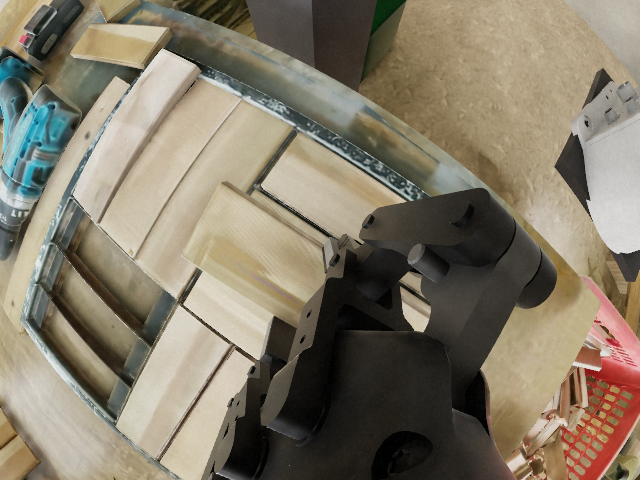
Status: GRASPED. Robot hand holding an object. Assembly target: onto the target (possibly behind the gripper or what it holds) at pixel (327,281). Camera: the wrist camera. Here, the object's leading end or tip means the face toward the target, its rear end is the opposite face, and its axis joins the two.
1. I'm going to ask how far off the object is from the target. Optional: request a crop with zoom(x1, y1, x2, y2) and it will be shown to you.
zoom(180, 100, 530, 450)
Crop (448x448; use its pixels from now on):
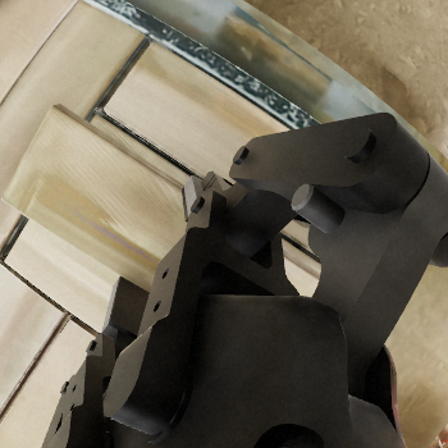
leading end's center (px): (181, 243)
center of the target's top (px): (188, 232)
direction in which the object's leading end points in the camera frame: [-0.02, -0.25, 0.97]
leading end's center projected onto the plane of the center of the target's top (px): (181, 237)
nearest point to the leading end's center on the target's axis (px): (189, 237)
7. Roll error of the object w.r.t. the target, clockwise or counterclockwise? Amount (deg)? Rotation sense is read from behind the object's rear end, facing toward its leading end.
clockwise, 0.2°
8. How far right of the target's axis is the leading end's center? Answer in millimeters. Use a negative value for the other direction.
-4
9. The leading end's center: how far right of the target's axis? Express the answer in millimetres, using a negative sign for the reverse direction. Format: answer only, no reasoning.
-4
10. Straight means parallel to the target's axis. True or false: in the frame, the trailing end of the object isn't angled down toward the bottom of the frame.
False
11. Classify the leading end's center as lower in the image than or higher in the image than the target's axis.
lower
